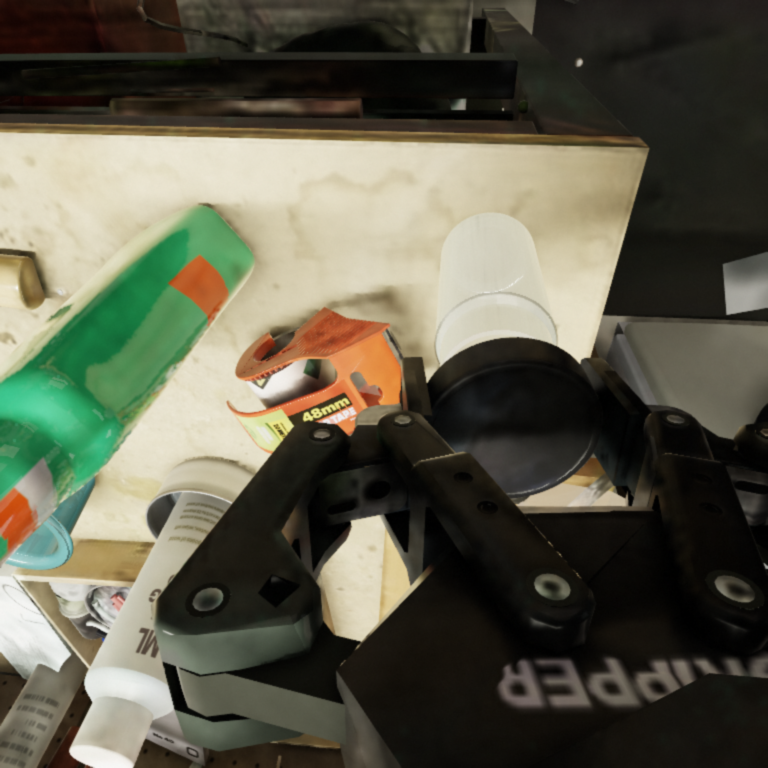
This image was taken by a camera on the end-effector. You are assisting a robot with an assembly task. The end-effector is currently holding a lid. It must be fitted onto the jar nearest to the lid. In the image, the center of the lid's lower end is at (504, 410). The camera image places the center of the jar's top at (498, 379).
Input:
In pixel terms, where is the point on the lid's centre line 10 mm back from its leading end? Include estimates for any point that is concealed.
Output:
(509, 432)

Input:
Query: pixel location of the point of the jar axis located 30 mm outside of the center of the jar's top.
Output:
(503, 439)

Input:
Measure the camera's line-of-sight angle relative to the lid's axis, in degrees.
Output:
39

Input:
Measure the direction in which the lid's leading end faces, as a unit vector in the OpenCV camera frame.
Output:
[0.01, -0.57, 0.82]

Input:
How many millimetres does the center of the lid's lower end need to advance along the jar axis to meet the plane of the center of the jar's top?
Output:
28.0 mm

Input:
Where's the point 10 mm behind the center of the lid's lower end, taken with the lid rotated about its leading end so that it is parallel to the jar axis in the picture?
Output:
(506, 433)

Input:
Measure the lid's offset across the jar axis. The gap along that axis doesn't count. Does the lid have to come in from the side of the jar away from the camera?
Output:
No

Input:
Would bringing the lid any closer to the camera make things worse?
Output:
Yes

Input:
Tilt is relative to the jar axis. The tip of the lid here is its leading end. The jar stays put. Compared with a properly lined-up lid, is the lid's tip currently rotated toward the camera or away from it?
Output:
The tip is rotated 2° away from the camera.

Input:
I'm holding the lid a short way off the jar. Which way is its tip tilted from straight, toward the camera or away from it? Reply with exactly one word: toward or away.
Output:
away

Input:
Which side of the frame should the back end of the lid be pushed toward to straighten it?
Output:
Left

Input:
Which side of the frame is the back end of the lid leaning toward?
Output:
Right
